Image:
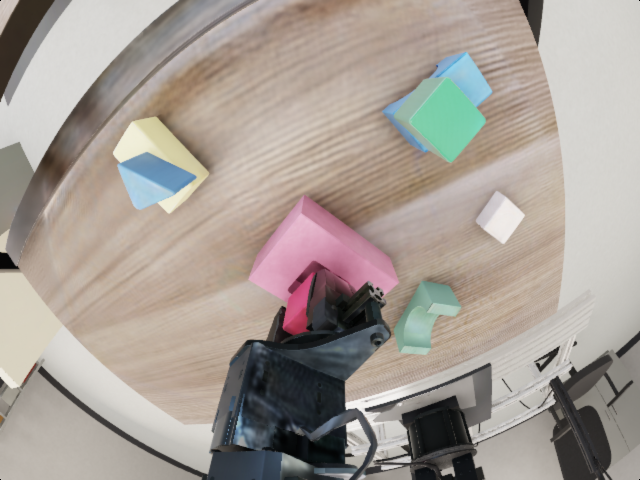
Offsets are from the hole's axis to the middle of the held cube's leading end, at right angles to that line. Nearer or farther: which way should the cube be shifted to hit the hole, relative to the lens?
Nearer
